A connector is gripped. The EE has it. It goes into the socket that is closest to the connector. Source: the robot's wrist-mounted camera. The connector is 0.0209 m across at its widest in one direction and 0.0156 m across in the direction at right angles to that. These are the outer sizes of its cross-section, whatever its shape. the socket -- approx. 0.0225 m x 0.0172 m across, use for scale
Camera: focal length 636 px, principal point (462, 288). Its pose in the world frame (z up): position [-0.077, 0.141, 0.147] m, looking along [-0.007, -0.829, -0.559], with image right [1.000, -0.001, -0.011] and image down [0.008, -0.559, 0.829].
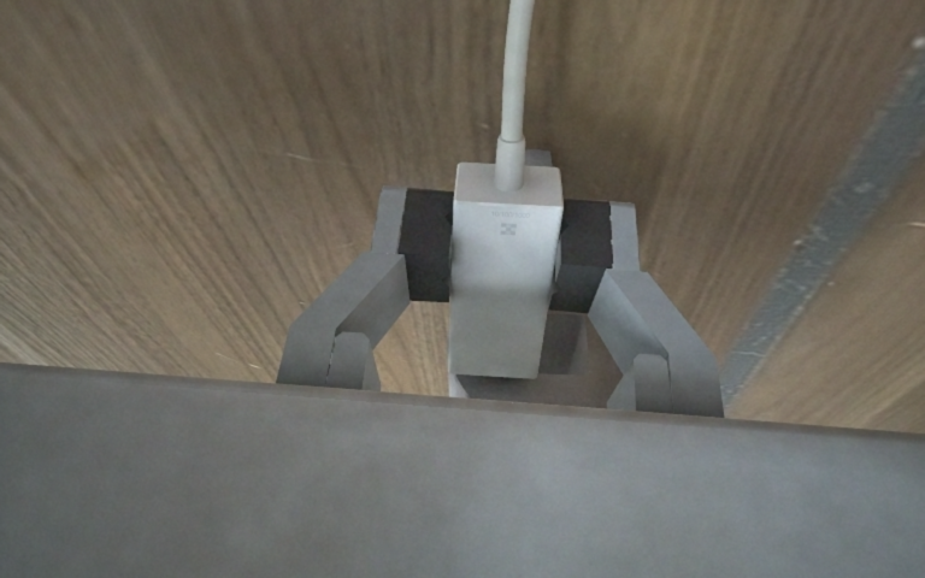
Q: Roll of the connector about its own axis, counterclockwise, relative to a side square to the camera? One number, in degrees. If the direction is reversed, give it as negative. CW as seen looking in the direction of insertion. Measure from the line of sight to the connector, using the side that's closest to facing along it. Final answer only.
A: 2
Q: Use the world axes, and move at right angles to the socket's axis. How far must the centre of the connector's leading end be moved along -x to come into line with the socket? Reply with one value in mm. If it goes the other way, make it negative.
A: -12.5
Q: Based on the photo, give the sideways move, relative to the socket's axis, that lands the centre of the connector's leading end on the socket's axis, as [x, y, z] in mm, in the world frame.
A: [12.5, 0.0, -4.5]
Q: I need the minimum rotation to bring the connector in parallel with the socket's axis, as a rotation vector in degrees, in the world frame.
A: [13, 0, 1]
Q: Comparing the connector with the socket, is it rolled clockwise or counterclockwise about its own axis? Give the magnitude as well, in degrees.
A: clockwise, 1°
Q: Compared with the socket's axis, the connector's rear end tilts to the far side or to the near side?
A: far side
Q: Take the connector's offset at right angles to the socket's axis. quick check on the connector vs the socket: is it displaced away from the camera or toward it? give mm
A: toward the camera, 6.5 mm
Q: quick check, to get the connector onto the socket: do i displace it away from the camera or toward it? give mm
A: away from the camera, 6.5 mm
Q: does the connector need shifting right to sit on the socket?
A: yes
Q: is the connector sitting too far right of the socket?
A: no
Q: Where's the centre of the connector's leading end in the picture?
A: (493, 352)
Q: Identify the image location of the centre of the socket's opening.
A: (542, 342)
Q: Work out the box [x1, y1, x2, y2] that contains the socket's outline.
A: [496, 312, 589, 375]
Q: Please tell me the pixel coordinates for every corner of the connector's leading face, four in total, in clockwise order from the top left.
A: (452, 327), (535, 331), (537, 380), (447, 375)
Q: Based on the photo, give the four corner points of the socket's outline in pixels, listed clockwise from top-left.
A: (497, 312), (585, 314), (589, 375), (496, 372)
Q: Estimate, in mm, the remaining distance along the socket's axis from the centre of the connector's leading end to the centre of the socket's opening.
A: 2.8 mm
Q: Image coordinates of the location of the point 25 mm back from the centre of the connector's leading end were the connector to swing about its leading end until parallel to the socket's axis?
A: (497, 296)
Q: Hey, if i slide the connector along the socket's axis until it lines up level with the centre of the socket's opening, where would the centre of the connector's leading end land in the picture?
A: (492, 358)
